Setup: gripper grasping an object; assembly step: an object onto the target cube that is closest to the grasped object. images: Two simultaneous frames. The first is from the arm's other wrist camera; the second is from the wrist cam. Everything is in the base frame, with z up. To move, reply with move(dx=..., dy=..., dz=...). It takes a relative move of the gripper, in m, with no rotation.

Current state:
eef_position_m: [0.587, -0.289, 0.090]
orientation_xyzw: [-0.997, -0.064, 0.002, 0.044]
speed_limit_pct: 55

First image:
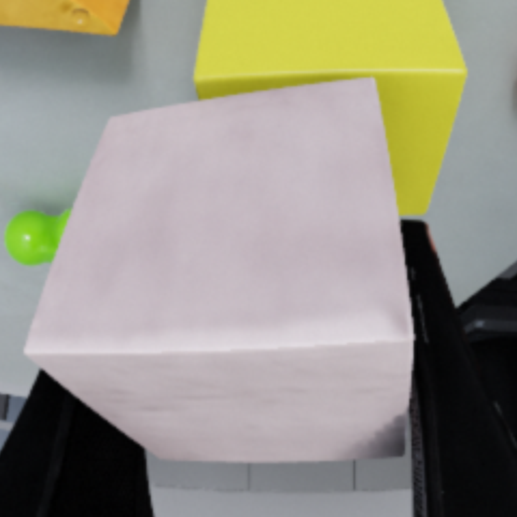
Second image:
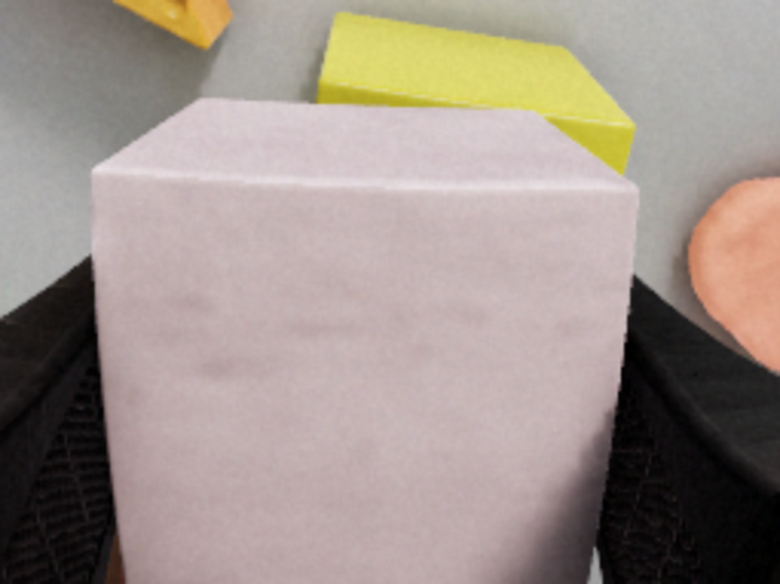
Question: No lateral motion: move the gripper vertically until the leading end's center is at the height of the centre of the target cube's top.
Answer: move(dx=0.000, dy=0.000, dz=-0.008)

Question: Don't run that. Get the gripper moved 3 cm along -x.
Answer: move(dx=-0.030, dy=0.000, dz=0.000)
